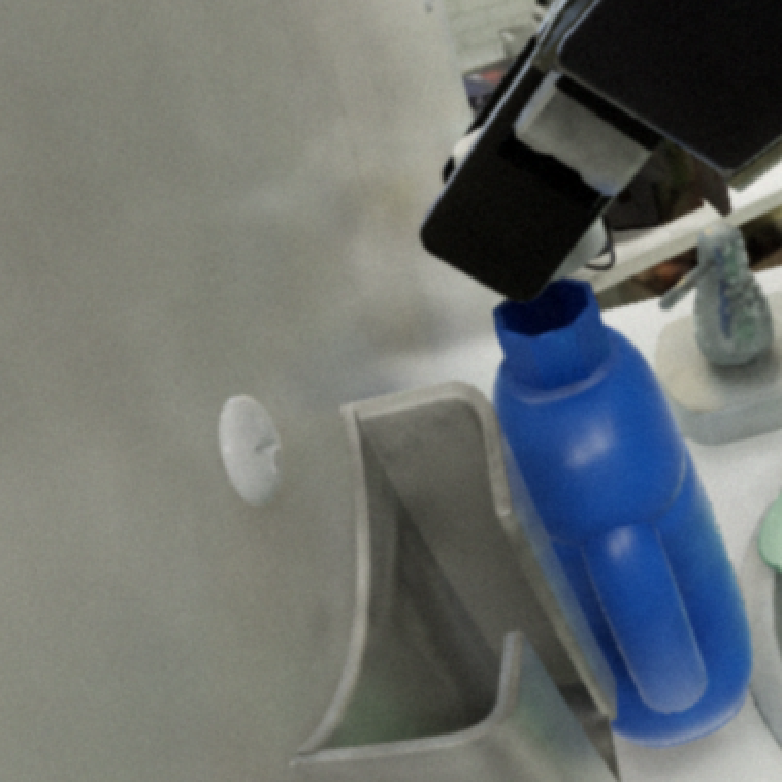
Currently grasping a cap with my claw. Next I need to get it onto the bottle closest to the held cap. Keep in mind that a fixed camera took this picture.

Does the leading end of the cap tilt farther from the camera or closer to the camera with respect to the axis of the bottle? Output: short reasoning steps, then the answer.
Leading end at (538, 255)
10 mm back along its center line: (524, 205)
If it were straight, that would be at (525, 207)
The difference has a component of 1.3 px farther from the camera
At about 2.43 px/mm, that's 1.3 / 2.43 = 0.5 mm
Its rear end leans asin(0.5 / 10) = 3° that way, so its leading end points closer to the camera
So: Closer
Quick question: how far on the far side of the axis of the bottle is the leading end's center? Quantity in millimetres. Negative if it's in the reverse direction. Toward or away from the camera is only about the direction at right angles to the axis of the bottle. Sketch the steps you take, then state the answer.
Leading end at (538, 255), bottle at (544, 306)
Gap along the axis ≈ 6.9 mm
Pushed straight on, it lands at (548, 287)
Its miss has a component of 18.0 px farther from the camera
Scale that way ≈ 2.9 px/mm
Offset = 18.0 / 2.9 = 6.2 mm
So: 6.2
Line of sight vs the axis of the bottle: 58 degrees
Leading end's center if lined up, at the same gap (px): (534, 274)
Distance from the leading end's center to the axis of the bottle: 6.4 mm
